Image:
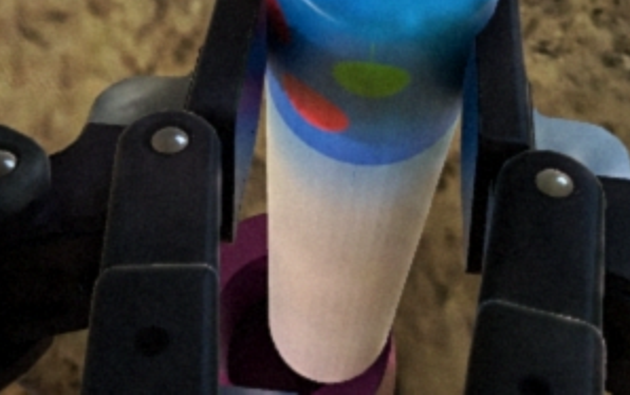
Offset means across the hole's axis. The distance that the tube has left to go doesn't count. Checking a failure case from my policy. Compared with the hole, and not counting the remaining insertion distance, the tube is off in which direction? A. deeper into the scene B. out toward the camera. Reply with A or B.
B
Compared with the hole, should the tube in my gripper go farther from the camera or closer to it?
It should go farther from the camera.
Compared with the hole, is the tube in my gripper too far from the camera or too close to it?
It's too close to the camera.
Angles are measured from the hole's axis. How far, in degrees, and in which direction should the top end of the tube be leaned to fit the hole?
4° to the left
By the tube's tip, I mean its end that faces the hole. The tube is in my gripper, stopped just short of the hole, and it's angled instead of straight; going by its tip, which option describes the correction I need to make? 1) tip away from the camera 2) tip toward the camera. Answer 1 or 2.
2
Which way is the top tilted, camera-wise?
Toward the camera.
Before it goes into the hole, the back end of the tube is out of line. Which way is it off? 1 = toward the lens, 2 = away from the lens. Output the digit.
1
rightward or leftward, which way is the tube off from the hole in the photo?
rightward
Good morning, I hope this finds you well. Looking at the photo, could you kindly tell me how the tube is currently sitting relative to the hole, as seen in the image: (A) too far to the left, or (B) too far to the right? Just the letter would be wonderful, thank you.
B
